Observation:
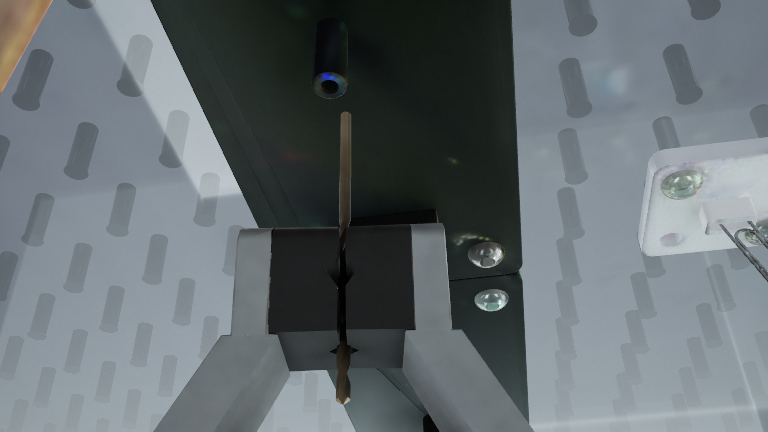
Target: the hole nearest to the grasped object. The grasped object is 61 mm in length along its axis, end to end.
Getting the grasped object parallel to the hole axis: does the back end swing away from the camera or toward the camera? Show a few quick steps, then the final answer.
If it were straight, the grasped object would be seen about 45° from end-on
It's seen about 39° from end-on
Its back end leans 45 - 39 = 6° toward the camera, so its leading end points away from the camera
=> Away
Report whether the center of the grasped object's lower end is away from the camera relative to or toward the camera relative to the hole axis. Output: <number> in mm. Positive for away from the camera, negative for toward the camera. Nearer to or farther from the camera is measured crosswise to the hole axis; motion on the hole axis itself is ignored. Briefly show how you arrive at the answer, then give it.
Leading end at (345, 114), hole at (329, 87)
Gap along the axis ≈ 7.2 mm
Pushed straight in, it lands at (346, 88)
Its miss has a component of 0.7 px away from the camera
Scale that way ≈ 3.83 px/mm
Offset = 0.7 / 3.83 = 0.2 mm
=> 0.2
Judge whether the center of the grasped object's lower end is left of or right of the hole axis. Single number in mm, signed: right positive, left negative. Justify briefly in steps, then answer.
Leading end at (345, 114), hole at (329, 87)
Gap along the axis ≈ 7.2 mm
Pushed straight in, it lands at (346, 88)
Its miss has a component of 16.8 px right
Scale that way ≈ 5.21 px/mm
Offset = 16.8 / 5.21 = 3.2 mm
=> 3.2
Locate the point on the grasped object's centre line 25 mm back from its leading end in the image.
(344, 210)
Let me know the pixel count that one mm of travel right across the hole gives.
5.2
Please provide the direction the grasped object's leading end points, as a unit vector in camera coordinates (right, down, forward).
[-0.03, -0.72, 0.69]
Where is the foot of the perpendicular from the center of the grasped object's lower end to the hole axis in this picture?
(328, 113)
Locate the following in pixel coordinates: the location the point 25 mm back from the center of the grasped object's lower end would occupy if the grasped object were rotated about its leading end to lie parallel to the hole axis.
(344, 221)
